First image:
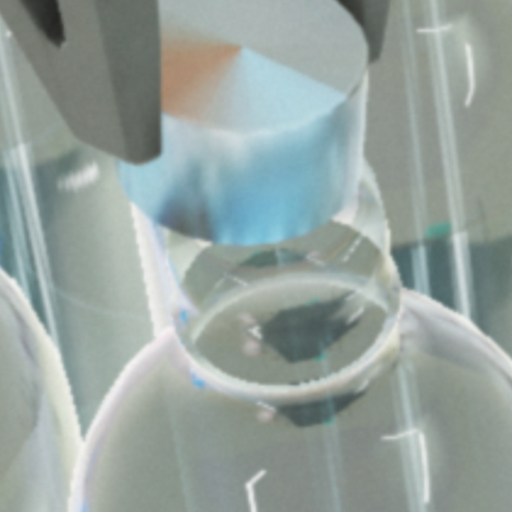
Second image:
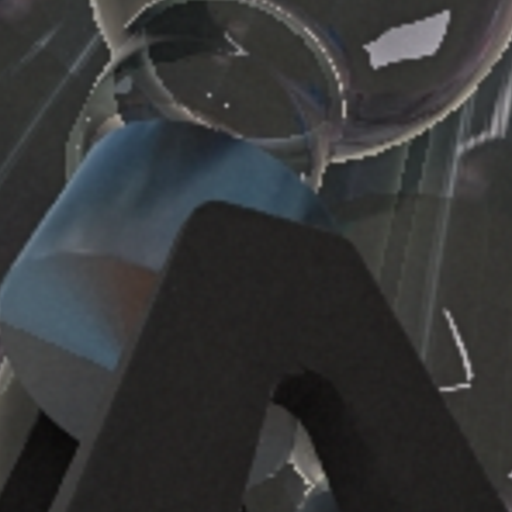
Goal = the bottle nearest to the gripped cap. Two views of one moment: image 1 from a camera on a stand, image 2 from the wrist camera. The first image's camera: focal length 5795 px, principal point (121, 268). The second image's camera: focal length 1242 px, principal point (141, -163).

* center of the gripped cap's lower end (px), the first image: (238, 160)
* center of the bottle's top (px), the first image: (270, 202)
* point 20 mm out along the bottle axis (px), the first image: (250, 76)
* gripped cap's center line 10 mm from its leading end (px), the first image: (240, 93)
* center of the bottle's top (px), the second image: (179, 190)
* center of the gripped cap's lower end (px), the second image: (210, 236)
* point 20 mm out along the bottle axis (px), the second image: (109, 337)
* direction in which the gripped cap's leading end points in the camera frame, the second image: [0.41, -0.47, 0.78]
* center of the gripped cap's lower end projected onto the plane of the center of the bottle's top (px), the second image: (221, 210)
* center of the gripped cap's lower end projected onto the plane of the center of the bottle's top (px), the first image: (241, 184)
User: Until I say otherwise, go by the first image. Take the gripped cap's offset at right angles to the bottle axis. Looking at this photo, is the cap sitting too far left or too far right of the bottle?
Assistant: It's sitting too far left.
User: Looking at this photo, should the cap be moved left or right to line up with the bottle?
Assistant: It should be moved right.
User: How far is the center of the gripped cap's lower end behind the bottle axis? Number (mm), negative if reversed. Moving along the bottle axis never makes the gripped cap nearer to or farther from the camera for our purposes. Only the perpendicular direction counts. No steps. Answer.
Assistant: +3.4
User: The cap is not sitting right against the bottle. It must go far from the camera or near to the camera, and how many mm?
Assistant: Near to the camera, by 3.4 mm.
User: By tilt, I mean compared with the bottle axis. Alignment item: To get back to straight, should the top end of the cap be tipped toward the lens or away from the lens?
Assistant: The top end should be tipped 2° toward the lens.
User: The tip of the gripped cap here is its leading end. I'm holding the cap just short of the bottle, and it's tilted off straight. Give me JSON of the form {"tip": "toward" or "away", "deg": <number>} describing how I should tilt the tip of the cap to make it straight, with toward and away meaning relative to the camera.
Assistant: {"tip": "away", "deg": 2}
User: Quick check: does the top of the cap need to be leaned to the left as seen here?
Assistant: Yes.
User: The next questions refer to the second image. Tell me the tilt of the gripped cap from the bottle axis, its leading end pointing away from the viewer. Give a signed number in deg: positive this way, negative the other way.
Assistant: -8
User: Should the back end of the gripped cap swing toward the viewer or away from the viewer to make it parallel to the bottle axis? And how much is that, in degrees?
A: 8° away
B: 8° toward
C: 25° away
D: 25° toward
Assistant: B
